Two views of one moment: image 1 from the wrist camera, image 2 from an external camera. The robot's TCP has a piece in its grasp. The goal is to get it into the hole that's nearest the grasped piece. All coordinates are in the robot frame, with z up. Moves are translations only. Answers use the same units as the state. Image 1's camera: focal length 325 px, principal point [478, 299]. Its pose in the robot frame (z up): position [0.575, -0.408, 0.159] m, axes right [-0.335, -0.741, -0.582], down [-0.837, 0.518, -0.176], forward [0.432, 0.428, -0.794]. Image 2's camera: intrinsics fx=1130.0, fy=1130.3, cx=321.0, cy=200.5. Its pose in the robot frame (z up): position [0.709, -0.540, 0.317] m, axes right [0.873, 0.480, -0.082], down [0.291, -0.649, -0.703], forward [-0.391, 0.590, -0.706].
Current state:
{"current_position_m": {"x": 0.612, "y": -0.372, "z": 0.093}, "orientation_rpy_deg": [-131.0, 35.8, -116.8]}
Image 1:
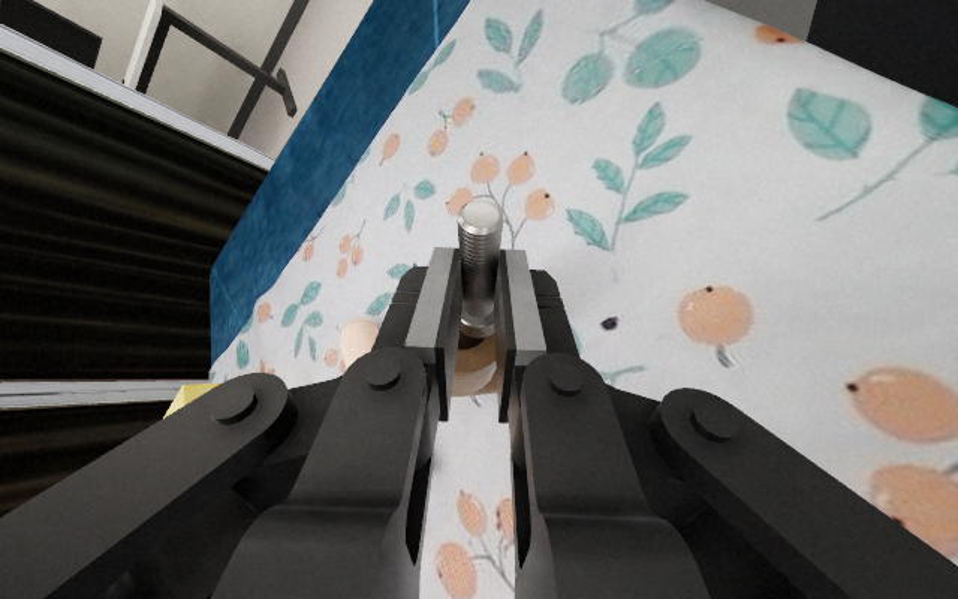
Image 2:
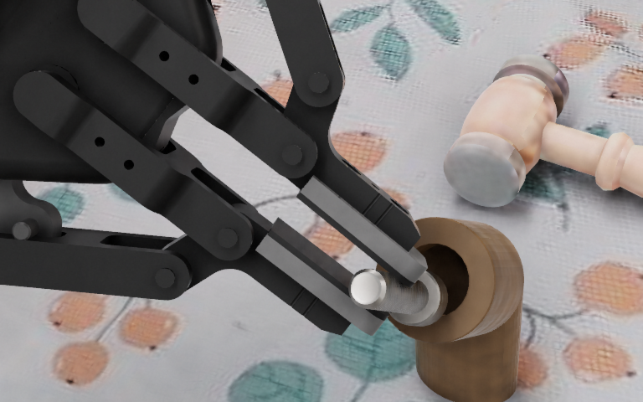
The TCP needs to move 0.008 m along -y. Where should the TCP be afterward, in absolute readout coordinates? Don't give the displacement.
{"x": 0.612, "y": -0.380, "z": 0.093}

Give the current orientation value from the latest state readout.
[-131.0, 35.8, -116.8]

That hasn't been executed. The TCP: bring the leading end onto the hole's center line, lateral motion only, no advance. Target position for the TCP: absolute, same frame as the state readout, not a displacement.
{"x": 0.613, "y": -0.368, "z": 0.097}
